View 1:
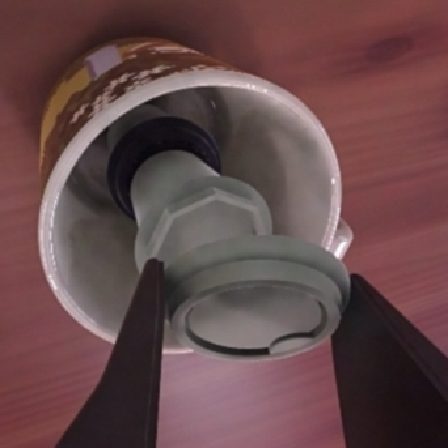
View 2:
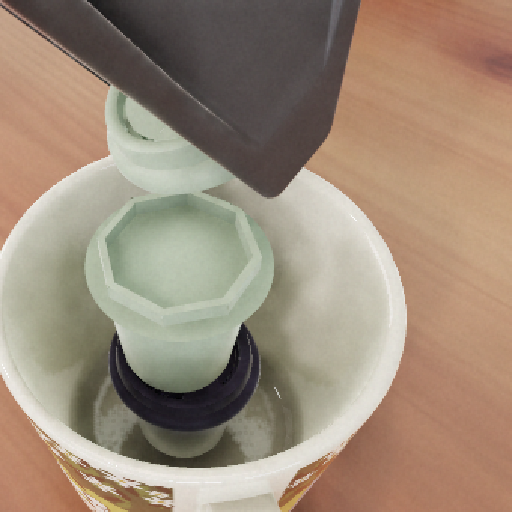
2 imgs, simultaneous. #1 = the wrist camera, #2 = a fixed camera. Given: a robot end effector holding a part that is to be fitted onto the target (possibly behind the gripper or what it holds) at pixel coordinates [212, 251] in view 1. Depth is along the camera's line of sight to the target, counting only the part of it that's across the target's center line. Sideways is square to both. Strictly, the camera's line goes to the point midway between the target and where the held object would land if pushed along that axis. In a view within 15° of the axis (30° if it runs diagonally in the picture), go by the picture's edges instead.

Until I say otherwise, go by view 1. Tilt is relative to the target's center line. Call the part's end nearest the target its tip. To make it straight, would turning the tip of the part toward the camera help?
No
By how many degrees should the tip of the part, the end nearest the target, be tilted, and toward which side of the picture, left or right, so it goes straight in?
26° to the left
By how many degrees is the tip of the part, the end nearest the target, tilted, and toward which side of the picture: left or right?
26° to the right
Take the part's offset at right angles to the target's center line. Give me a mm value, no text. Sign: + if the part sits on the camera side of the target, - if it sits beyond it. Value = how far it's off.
8.5
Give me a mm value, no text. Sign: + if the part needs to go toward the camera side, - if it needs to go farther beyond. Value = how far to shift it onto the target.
-8.5
